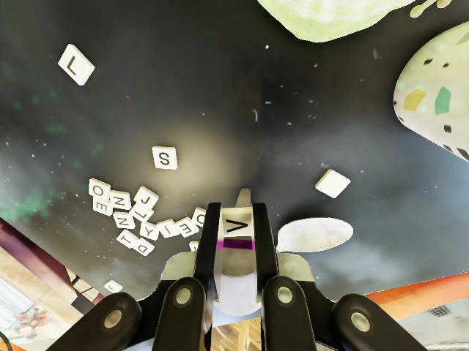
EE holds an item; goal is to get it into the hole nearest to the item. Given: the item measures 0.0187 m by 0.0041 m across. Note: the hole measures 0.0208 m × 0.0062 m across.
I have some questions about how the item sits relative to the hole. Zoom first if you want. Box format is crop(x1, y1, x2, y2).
crop(180, 190, 280, 290)
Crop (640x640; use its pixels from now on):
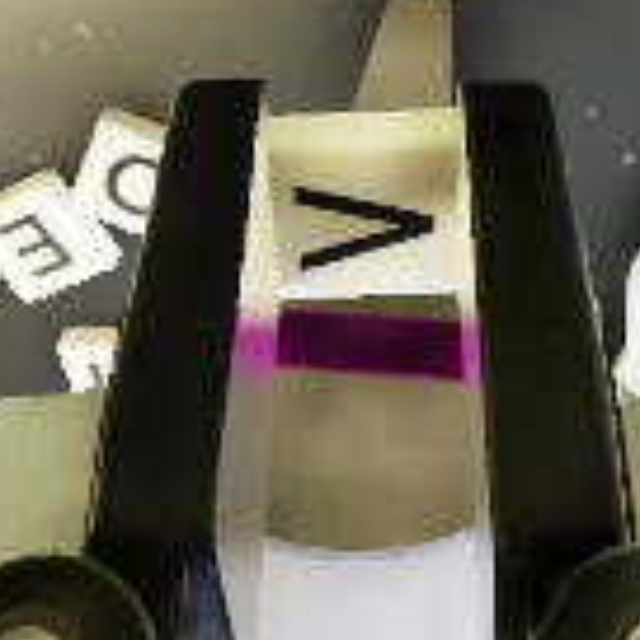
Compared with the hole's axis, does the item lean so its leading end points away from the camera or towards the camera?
away
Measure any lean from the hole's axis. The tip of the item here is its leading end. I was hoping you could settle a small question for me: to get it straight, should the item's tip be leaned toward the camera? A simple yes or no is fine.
Yes
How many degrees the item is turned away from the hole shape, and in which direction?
9° counterclockwise
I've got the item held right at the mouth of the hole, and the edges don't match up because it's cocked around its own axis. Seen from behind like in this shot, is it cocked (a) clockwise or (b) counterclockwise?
b
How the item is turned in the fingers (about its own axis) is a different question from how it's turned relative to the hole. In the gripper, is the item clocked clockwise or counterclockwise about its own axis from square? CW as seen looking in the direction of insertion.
counterclockwise
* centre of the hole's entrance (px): (362, 343)
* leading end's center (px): (366, 279)
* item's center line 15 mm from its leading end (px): (362, 159)
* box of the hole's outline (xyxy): [241, 309, 481, 379]
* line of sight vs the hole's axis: 44 degrees
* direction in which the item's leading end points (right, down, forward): [0.03, 0.82, 0.57]
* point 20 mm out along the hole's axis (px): (354, 164)
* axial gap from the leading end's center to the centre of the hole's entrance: 7 mm
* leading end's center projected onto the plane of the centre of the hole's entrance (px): (368, 339)
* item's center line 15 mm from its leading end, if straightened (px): (360, 140)
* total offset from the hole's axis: 1 mm
